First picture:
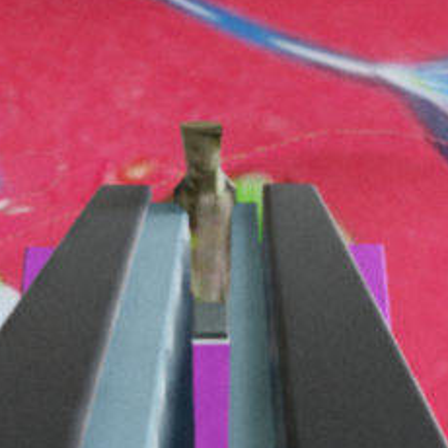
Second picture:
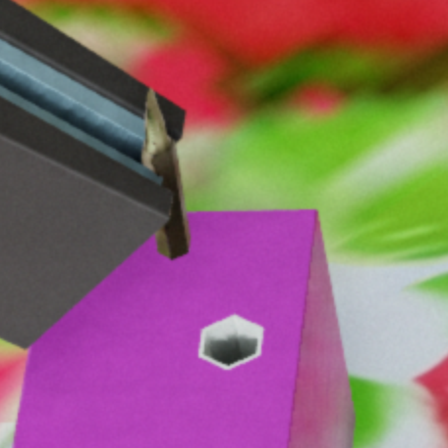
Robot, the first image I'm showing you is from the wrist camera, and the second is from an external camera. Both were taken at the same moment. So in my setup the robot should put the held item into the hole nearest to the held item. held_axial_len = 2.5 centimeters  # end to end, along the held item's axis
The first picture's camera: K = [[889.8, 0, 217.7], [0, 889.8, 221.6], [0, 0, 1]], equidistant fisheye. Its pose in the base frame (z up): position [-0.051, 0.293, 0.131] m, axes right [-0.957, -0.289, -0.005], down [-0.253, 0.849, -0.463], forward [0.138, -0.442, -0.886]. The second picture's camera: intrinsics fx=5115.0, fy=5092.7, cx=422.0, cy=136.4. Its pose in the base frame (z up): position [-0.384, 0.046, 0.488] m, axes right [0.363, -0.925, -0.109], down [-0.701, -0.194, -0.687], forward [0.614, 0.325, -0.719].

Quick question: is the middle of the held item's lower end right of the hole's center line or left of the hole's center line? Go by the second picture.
left
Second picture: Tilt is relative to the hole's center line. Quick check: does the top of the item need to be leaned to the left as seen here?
Yes.
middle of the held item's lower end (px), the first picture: [210, 284]
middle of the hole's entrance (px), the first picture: [209, 312]
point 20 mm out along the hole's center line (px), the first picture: [206, 230]
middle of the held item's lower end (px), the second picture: [174, 247]
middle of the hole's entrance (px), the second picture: [231, 342]
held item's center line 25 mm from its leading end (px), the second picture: [149, 96]
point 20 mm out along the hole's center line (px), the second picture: [207, 228]
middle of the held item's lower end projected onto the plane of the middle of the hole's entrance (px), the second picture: [195, 344]
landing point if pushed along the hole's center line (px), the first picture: [212, 348]
